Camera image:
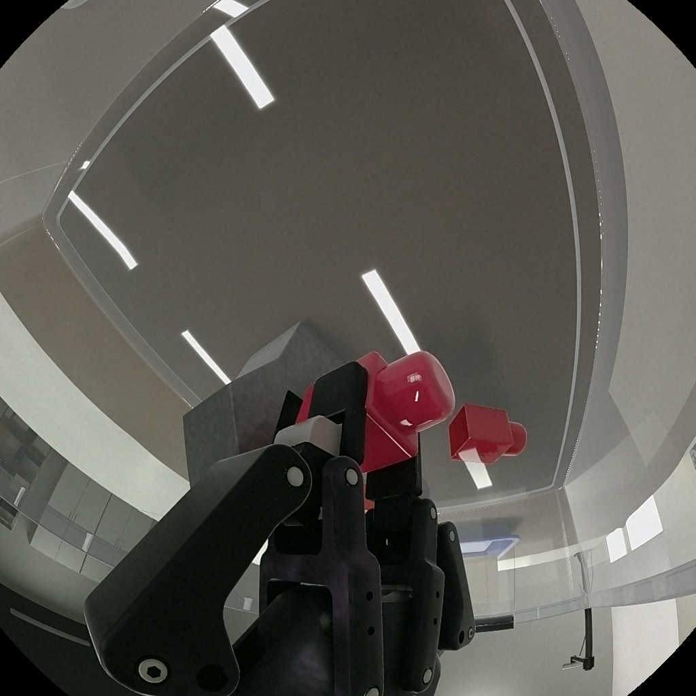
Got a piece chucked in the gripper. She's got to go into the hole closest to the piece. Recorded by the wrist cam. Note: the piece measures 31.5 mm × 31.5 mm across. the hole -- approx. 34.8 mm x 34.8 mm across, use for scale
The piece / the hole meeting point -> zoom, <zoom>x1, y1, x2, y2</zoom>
<zoom>230, 310, 580, 660</zoom>
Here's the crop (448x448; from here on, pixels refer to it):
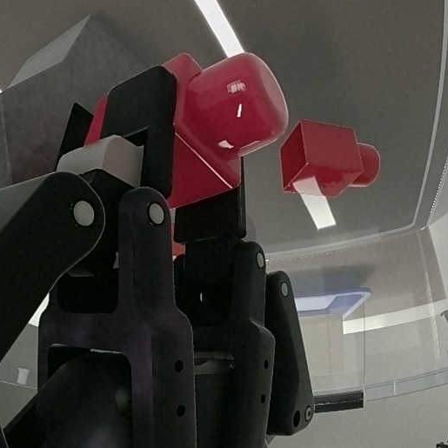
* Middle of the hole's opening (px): (98,161)
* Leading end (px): (121,158)
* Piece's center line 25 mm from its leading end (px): (180,132)
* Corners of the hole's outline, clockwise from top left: (74,100), (135,146), (123,221), (50,180)
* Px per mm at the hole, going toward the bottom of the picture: 2.7
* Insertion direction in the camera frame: [-0.76, 0.43, 0.49]
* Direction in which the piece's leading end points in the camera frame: [-0.76, 0.46, 0.46]
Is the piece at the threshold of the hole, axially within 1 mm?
No
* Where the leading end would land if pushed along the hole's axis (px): (90,168)
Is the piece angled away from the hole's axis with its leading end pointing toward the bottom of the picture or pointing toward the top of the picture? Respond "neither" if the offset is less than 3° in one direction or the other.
neither
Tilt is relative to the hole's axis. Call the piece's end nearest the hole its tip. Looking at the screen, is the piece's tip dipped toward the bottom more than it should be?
Yes
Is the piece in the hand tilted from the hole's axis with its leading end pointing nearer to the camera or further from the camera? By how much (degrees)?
2° nearer
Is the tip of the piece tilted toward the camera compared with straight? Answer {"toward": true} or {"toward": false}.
{"toward": true}
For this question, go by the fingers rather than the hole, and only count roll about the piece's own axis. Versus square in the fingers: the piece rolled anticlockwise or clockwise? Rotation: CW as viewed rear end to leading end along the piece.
Clockwise
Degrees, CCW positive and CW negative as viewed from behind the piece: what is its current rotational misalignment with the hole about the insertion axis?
-7°
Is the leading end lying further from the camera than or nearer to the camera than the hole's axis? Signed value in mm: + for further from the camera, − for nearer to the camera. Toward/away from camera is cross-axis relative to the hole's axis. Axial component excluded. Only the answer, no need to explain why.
-4.9
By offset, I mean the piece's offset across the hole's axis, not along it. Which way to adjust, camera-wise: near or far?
Far.
